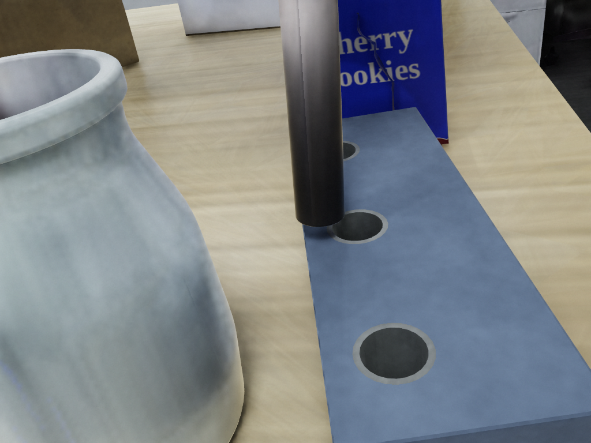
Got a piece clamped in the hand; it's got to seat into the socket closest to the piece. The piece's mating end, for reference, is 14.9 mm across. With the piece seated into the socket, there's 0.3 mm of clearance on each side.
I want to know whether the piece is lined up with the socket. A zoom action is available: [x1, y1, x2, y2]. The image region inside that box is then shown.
[180, 40, 470, 330]
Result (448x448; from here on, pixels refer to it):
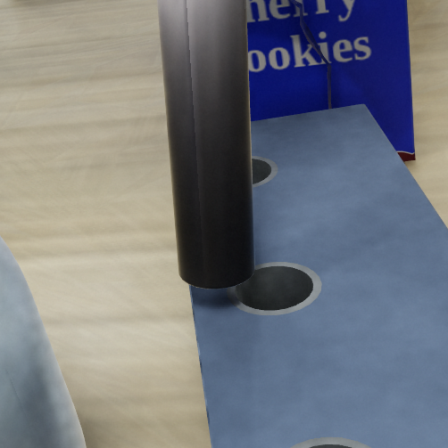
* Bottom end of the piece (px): (216, 272)
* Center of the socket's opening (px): (273, 287)
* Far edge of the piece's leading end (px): (215, 255)
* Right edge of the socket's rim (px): (313, 282)
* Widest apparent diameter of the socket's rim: 79 px
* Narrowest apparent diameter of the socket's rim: 44 px
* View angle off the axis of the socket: 55.8°
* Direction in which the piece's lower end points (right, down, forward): [0.07, 0.89, 0.46]
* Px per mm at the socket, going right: 5.1
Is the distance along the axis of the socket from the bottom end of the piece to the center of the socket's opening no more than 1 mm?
No
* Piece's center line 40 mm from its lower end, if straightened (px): (189, 76)
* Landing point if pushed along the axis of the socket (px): (220, 297)
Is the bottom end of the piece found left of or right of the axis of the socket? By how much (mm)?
Left, 11 mm
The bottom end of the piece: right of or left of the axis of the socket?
Left
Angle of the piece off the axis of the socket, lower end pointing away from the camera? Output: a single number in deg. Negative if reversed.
-5.9
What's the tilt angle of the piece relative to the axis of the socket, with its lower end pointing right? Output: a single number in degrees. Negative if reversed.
-4.0
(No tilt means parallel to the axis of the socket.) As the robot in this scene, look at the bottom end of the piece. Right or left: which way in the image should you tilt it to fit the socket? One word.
right
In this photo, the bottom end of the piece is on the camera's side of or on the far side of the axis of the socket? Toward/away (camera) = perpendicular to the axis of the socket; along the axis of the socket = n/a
Camera's side
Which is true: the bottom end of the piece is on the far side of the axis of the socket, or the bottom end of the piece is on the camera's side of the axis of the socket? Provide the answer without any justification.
Camera's side
